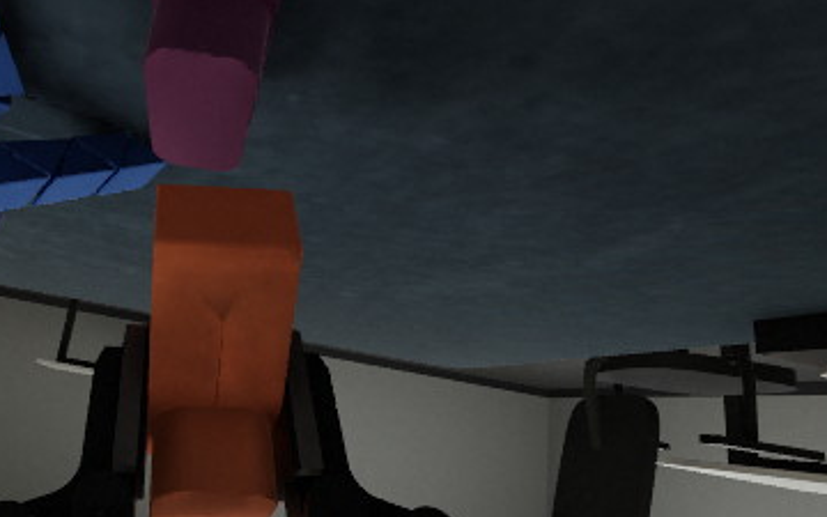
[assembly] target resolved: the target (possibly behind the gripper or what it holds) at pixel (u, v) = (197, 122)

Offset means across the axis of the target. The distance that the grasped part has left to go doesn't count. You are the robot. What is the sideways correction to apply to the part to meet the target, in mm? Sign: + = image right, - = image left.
-11 mm
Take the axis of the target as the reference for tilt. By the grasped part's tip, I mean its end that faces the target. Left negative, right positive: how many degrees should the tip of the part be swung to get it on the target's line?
8°
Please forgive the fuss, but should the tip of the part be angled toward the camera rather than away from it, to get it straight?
Yes
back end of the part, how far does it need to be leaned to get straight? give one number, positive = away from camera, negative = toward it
+27°
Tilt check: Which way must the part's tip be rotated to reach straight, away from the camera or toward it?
The tip must be rotated 27° toward the camera.
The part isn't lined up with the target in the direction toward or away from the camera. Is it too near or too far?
Too far
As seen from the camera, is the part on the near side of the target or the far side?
far
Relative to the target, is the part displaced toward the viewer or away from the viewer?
Away from the viewer
